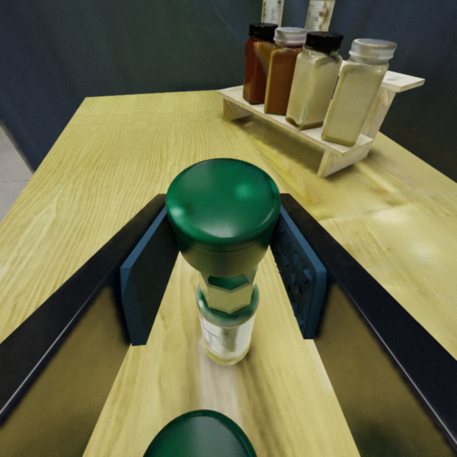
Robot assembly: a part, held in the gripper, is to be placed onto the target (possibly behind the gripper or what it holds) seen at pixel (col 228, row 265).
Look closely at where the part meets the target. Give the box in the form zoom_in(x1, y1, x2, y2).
zoom_in(120, 180, 340, 400)
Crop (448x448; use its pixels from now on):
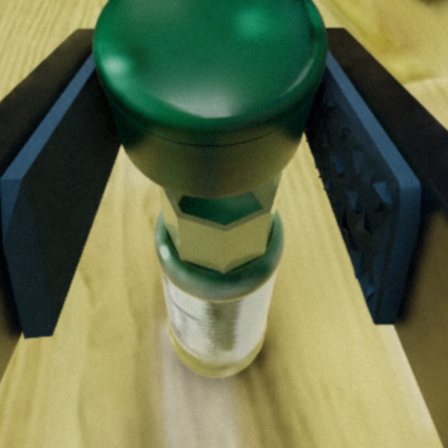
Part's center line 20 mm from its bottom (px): [210, 40]
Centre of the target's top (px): [221, 175]
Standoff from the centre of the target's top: 27.1 mm
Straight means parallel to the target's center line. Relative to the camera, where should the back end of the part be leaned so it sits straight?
Away from the camera
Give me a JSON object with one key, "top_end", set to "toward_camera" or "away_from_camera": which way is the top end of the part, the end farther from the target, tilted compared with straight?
{"top_end": "toward_camera"}
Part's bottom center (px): [211, 113]
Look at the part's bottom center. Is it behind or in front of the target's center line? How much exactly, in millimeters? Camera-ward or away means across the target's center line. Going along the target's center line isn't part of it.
In front, 5.4 mm
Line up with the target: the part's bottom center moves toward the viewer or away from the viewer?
Away
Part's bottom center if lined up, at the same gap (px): [222, 93]
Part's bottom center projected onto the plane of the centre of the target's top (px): [211, 194]
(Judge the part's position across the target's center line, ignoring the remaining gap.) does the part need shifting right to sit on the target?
yes
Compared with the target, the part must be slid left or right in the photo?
Right
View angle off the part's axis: 34°
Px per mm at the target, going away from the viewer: 3.5
